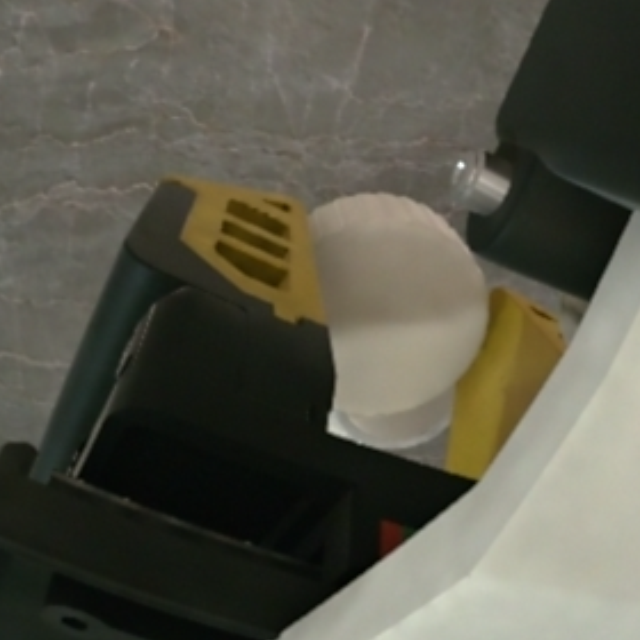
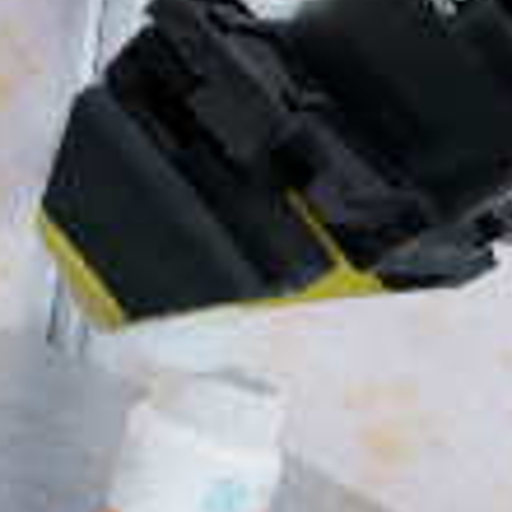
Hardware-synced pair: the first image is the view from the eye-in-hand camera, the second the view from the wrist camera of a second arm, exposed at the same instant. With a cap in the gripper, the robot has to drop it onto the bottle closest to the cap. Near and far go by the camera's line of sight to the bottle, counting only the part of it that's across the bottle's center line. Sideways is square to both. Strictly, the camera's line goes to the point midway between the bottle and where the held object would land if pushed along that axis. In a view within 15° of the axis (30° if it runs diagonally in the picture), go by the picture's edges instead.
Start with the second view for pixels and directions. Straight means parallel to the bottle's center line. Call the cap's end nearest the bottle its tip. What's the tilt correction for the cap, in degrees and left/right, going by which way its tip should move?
13° right
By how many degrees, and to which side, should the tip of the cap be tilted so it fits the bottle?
13° to the right
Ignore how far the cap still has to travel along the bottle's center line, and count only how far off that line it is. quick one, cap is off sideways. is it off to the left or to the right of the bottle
to the left
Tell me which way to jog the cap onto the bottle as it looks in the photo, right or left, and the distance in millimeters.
Right, 21.8 millimeters
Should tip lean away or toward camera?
toward
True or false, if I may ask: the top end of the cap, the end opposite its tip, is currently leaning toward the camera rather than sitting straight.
True
